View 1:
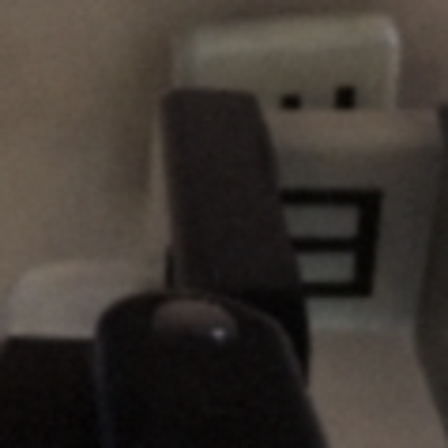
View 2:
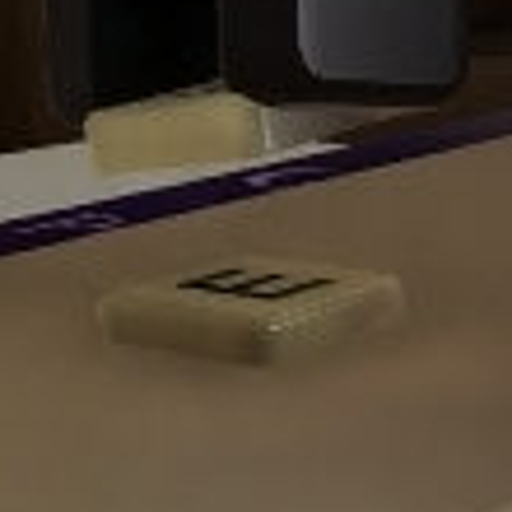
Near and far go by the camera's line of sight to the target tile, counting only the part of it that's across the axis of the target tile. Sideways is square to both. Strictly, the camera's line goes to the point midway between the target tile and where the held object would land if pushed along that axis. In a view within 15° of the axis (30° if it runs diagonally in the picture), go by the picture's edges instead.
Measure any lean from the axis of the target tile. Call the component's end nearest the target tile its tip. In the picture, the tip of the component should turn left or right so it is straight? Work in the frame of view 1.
left
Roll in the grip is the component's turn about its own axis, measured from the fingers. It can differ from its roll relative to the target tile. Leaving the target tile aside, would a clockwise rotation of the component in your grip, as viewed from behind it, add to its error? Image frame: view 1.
No
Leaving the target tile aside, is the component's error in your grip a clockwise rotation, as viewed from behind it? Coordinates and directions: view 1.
No
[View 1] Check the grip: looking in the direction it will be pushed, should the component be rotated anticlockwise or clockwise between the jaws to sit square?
It should be rotated clockwise between the jaws.
